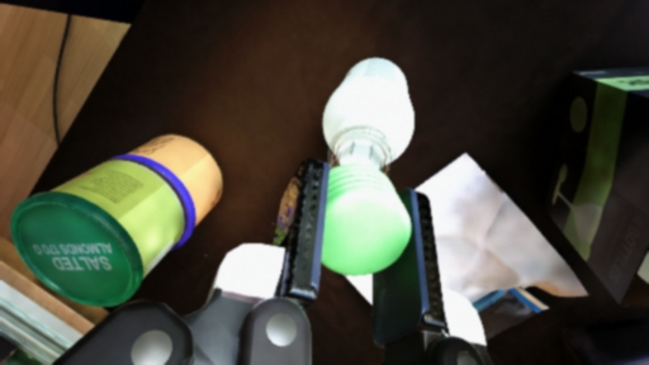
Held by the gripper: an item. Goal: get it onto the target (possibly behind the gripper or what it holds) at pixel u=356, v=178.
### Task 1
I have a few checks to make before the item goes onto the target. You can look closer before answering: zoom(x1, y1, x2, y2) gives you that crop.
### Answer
zoom(260, 60, 470, 270)
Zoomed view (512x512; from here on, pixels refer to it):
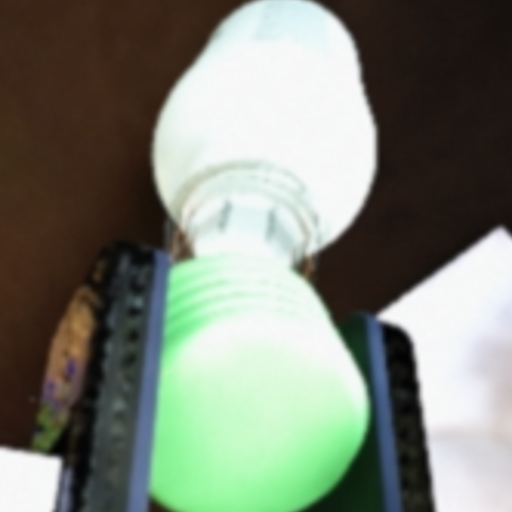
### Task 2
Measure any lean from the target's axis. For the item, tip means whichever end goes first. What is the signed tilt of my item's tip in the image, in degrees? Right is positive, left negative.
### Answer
-14.8°
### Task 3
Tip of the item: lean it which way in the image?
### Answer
Right
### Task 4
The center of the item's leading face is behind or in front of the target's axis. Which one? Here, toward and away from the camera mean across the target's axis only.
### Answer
in front
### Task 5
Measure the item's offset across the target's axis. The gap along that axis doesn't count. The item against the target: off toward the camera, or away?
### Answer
toward the camera
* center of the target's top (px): [234, 290]
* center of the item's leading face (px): [221, 347]
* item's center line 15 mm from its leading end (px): [243, 420]
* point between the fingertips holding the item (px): [225, 330]
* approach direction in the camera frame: [0.17, -0.43, 0.88]
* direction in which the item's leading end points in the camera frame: [-0.09, -0.45, 0.89]
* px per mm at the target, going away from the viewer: 6.1
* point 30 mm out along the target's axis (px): [212, 399]
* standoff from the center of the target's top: 27 mm
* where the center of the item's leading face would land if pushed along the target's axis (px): [239, 258]
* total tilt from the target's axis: 14.8°
